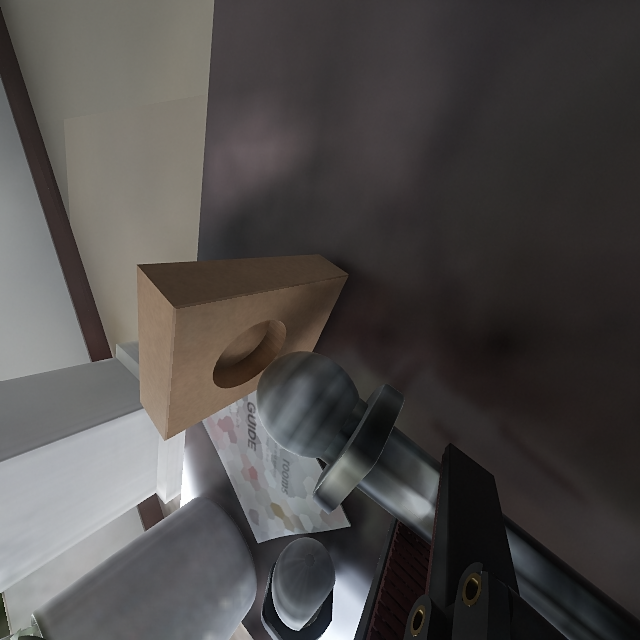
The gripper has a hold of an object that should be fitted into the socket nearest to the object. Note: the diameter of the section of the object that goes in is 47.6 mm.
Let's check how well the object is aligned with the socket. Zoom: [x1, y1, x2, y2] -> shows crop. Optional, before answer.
[160, 270, 480, 590]
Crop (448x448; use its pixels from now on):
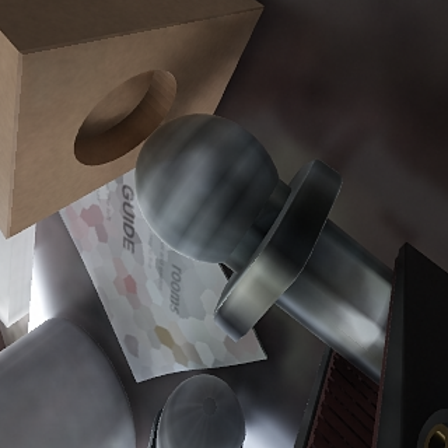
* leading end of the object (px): (151, 138)
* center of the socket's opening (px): (130, 119)
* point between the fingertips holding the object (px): (395, 306)
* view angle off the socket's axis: 61.7°
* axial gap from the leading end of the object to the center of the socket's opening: 9 mm
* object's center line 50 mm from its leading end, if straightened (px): (235, 226)
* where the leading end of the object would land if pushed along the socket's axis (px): (138, 125)
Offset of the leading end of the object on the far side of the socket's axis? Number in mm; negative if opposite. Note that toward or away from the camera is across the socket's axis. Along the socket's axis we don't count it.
9
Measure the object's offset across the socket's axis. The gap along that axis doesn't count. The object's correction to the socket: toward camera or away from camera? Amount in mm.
Toward camera, 9 mm.
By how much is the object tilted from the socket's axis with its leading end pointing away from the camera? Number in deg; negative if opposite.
-6.7
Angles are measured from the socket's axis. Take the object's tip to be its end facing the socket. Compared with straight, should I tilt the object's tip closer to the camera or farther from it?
Farther from the camera.
